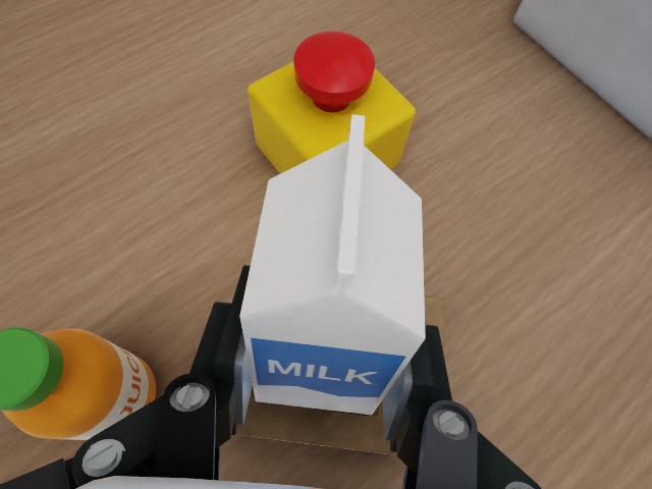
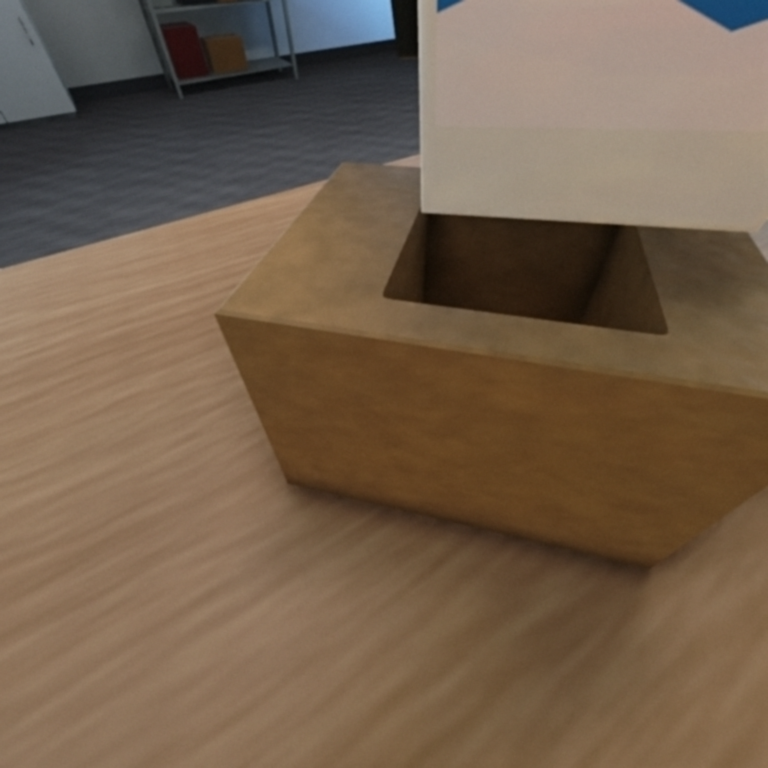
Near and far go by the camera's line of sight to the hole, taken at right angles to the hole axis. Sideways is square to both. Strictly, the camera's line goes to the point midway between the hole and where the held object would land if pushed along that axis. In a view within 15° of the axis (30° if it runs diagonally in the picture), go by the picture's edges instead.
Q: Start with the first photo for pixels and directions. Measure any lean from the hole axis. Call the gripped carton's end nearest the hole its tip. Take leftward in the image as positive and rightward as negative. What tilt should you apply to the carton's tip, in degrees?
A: -2.2°
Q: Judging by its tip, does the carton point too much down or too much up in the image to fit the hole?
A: down
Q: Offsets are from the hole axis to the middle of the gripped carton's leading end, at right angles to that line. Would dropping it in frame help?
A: No
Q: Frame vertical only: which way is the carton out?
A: Toward the bottom
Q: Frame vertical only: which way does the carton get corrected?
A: Toward the top
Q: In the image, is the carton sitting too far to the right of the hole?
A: No
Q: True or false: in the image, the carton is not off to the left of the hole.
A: False
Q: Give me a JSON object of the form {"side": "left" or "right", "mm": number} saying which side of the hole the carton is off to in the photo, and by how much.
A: {"side": "left", "mm": 4.8}
